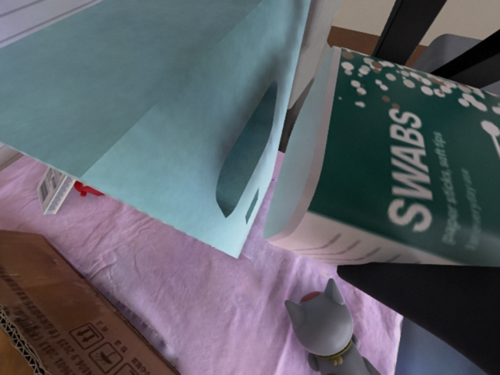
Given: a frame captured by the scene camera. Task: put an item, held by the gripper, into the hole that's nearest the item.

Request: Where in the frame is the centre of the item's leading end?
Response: (294, 147)
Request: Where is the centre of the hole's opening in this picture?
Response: (252, 151)
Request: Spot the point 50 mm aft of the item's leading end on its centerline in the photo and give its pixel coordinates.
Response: (436, 194)
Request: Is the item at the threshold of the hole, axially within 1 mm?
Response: no
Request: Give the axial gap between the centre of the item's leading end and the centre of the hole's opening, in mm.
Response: 18.2 mm
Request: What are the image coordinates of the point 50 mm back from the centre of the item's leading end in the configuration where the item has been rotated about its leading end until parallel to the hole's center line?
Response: (462, 200)
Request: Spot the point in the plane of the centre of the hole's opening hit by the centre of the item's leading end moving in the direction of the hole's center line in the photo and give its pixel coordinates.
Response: (246, 132)
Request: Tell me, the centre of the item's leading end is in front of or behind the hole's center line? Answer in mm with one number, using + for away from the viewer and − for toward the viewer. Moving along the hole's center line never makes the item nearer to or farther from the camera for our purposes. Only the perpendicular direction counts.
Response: -16.9
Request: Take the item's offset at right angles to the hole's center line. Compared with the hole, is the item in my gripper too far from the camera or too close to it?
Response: It's too close to the camera.
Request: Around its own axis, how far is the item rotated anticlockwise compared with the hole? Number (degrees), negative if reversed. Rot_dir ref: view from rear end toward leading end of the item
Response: +1.0
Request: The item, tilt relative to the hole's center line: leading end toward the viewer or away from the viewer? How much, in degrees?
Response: toward, 8.9°
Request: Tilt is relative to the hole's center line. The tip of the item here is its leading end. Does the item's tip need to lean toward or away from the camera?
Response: It needs to lean away from the camera.
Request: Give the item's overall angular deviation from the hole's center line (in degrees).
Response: 8.9°
